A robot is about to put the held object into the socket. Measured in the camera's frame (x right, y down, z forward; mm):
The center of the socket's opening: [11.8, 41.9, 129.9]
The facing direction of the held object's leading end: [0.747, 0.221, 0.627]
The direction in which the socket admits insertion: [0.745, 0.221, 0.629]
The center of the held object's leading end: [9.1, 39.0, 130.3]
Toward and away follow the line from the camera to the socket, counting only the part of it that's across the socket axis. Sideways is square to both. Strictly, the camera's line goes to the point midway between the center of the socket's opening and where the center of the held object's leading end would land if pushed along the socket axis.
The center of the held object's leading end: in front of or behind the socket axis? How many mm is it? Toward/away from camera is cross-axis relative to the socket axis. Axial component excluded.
1.5 mm behind

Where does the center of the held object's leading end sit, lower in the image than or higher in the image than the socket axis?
higher

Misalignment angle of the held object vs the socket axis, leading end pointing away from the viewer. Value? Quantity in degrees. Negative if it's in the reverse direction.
0
